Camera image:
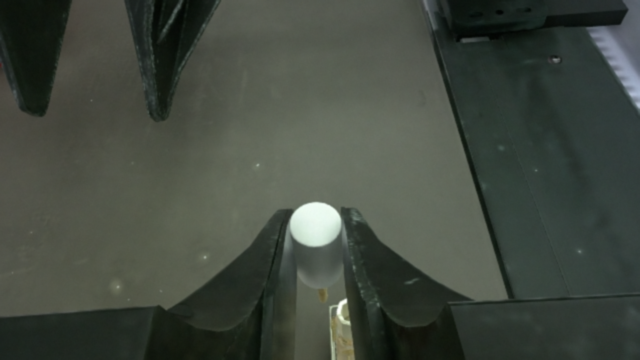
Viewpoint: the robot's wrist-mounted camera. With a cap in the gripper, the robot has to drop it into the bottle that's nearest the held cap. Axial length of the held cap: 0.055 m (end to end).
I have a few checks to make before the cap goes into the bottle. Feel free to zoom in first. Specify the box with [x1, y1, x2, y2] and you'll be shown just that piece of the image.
[270, 210, 390, 330]
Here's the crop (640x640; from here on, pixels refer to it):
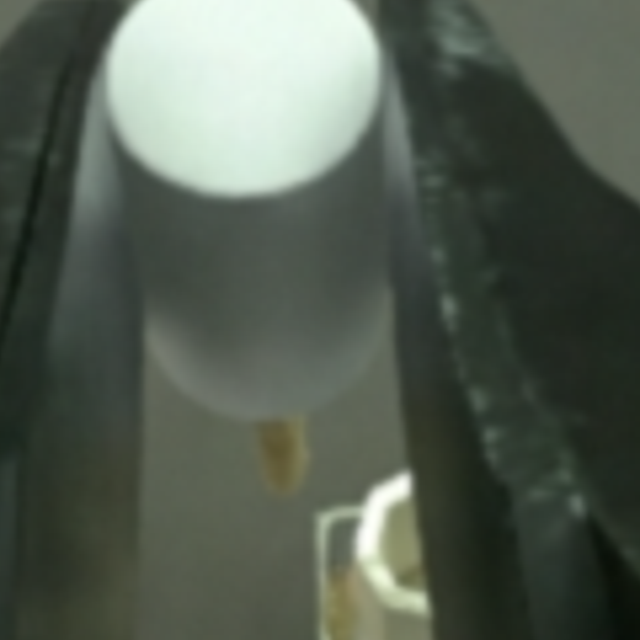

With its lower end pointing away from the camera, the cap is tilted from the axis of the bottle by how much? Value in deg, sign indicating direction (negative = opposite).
-1

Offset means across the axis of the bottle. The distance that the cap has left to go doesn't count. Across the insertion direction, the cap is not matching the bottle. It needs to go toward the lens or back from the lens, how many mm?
Toward the lens, 4.3 mm.
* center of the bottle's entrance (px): [433, 541]
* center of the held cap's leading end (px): [285, 479]
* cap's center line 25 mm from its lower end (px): [268, 322]
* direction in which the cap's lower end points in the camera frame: [0.05, 0.60, 0.80]
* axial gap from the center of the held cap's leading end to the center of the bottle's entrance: 2.8 mm
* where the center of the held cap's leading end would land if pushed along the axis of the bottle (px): [287, 494]
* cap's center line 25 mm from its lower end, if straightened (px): [263, 327]
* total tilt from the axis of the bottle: 1°
